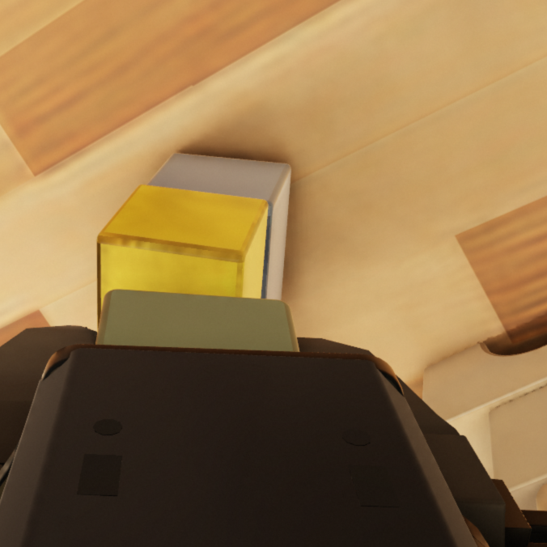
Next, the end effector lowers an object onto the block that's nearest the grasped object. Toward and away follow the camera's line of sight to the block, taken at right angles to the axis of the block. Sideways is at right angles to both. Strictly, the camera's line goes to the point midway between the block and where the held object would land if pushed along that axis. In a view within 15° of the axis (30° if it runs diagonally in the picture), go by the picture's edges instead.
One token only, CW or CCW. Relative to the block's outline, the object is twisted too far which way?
CW

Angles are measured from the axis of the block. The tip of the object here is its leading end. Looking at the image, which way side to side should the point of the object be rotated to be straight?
Right

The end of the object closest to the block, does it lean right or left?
It leans left.

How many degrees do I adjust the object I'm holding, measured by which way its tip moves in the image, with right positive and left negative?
13.5°

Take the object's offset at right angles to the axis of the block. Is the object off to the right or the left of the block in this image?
The right

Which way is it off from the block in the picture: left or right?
Right

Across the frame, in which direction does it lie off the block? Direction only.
right

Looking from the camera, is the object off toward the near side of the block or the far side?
Near side

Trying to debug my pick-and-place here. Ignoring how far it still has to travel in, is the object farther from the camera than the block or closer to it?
Closer
